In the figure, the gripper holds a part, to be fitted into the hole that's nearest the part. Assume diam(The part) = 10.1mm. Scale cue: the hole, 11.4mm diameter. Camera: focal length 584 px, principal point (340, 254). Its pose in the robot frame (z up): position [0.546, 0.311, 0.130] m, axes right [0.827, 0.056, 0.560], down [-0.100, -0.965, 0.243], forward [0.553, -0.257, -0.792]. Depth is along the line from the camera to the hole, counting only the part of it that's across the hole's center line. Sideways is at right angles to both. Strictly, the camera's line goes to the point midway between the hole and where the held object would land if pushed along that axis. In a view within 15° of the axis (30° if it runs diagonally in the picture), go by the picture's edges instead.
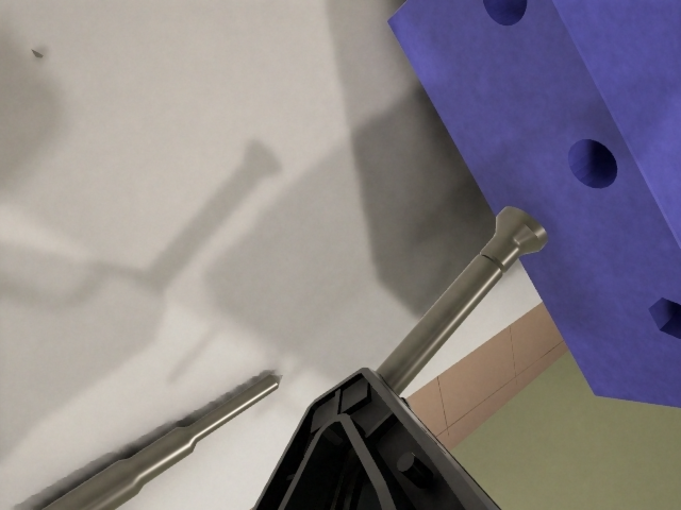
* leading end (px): (526, 223)
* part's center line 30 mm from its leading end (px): (422, 342)
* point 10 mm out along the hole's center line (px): (562, 186)
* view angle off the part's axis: 67°
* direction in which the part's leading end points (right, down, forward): [0.67, -0.72, 0.16]
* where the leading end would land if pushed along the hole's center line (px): (606, 163)
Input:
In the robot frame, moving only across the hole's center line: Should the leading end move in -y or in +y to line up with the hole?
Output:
-y
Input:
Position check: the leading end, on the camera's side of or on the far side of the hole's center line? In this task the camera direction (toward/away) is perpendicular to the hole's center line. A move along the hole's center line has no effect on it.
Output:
camera's side
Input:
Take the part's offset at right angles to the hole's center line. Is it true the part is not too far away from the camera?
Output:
Yes
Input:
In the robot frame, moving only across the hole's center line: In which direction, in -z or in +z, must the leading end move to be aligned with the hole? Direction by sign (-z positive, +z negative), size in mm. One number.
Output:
3.4
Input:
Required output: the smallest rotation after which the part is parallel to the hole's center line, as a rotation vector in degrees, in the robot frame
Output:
[-2, 4, -18]
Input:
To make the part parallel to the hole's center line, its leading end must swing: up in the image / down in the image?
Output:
down
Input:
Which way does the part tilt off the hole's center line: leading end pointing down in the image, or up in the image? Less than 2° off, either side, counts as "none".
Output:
up
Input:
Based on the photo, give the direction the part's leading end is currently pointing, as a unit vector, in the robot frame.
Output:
[0.72, 0.69, 0.07]
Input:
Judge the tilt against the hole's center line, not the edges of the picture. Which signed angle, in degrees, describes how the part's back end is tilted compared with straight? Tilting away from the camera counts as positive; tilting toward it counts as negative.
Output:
+15°
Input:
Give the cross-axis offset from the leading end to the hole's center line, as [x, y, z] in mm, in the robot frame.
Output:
[0.3, -0.6, -3.4]
